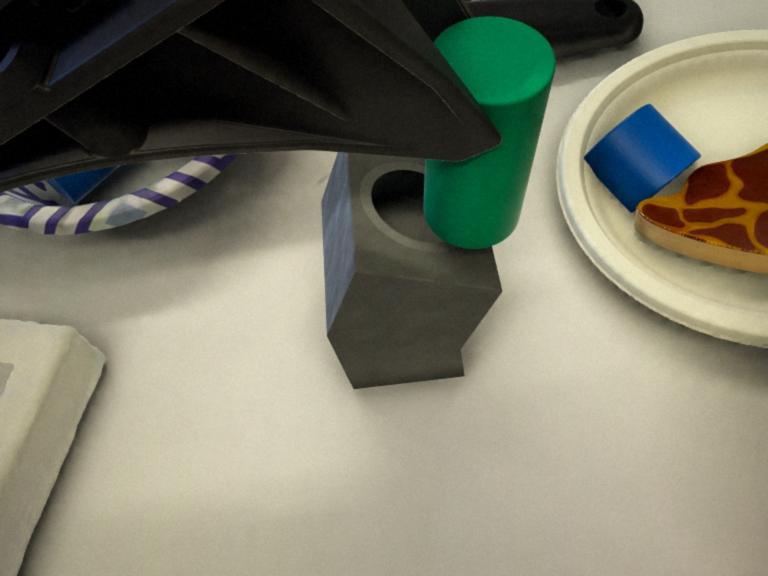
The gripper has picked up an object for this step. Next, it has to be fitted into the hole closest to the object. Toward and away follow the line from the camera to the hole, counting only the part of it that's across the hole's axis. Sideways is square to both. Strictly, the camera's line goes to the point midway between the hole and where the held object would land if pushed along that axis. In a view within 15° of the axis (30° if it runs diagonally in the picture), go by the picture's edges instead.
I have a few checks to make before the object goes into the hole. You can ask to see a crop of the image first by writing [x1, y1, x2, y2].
[270, 0, 690, 420]
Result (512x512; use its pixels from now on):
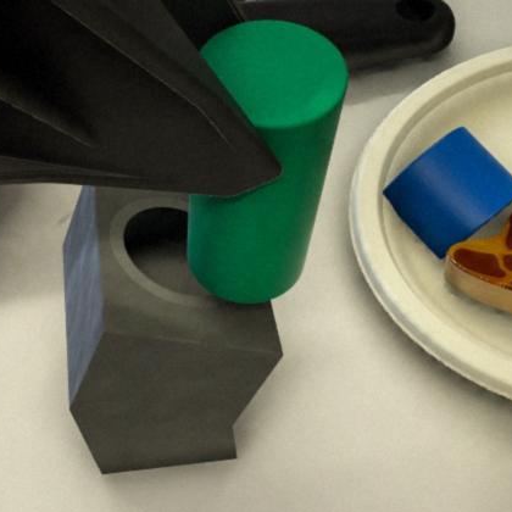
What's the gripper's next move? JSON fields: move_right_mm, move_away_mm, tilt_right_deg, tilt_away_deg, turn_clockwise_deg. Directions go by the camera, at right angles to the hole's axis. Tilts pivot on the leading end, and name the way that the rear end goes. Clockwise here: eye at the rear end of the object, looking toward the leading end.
{"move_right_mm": -15.2, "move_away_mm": 1.4, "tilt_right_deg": 14, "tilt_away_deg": 16, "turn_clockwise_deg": 0}
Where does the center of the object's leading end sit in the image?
x=245, y=255
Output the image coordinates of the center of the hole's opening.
x=180, y=249
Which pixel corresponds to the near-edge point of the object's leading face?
x=226, y=301
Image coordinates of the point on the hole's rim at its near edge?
x=160, y=285
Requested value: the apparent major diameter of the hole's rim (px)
120
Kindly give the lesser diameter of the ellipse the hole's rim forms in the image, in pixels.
79
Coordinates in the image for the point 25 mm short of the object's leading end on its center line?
x=254, y=189
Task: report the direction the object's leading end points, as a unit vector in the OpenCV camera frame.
[0.03, 0.50, 0.87]
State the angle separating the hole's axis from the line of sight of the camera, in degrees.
49
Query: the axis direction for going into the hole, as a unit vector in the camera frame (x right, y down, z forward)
[-0.30, 0.60, 0.74]
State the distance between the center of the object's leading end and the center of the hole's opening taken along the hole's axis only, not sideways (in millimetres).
9.6
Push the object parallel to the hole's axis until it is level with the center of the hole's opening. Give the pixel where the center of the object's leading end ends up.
x=231, y=280
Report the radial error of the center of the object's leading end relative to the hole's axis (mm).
15.3
